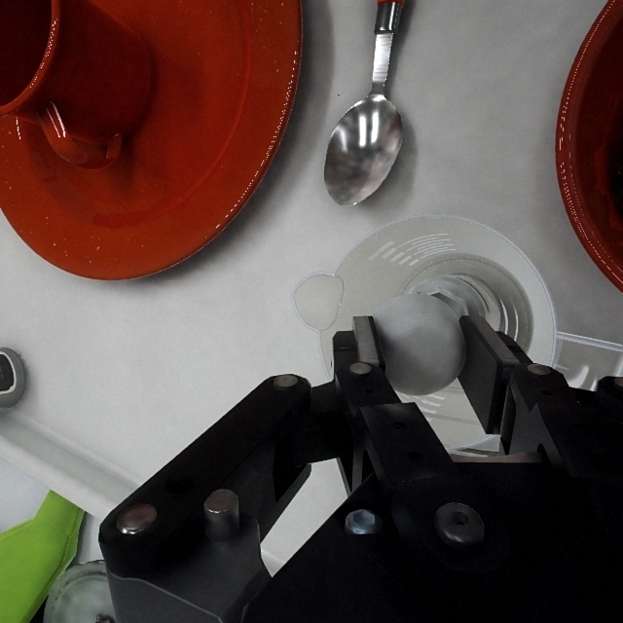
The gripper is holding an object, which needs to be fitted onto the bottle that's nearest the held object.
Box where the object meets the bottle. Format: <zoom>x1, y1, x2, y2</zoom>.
<zoom>320, 230, 500, 410</zoom>
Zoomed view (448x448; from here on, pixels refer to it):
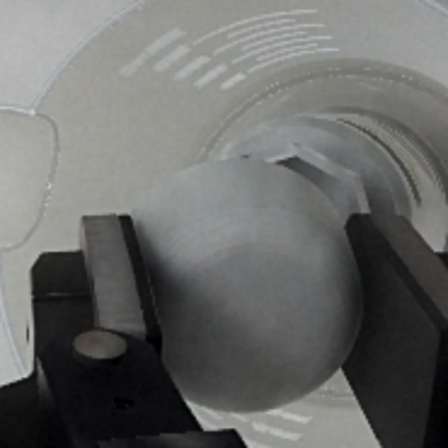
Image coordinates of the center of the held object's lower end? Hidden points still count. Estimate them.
(229,270)
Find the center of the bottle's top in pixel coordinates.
(279,228)
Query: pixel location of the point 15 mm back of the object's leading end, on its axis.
(251,320)
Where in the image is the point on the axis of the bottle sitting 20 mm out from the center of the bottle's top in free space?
(253,233)
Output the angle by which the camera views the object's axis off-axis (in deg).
26°
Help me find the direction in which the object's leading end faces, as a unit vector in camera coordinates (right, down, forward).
[0.01, -0.36, 0.93]
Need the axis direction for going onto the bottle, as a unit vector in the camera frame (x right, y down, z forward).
[0.40, -0.01, 0.92]
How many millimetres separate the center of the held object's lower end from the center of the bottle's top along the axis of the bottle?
Can't tell exactly when looking along the axis: probably 14 to 34 mm. A look from the side would settle it.
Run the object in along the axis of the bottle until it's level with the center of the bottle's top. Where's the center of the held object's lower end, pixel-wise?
(265,260)
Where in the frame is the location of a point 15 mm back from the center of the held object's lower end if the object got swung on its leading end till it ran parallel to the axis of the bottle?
(203,278)
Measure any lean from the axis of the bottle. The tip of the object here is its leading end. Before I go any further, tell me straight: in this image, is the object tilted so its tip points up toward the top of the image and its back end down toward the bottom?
Yes
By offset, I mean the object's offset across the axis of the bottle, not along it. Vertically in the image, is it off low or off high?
Low
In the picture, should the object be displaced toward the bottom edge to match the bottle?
No
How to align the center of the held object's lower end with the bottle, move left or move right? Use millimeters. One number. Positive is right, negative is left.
2.1
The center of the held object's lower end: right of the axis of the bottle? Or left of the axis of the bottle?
left
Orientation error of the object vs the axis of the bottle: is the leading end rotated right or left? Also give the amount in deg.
left, 21°
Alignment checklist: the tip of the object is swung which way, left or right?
left
